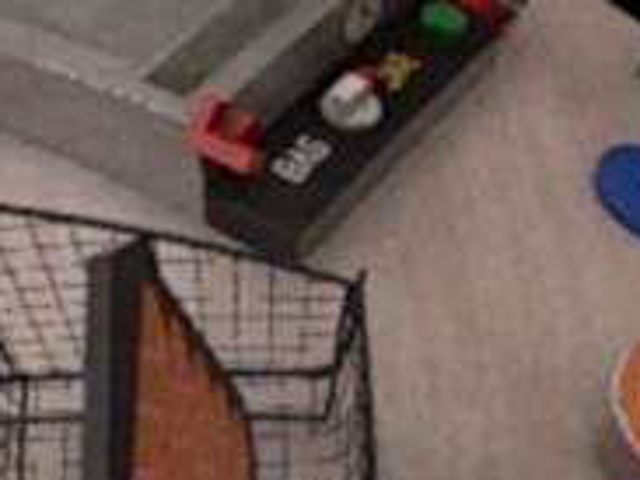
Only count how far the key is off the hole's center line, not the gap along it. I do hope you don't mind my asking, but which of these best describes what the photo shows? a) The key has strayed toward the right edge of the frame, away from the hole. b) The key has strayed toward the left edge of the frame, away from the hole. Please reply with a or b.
a
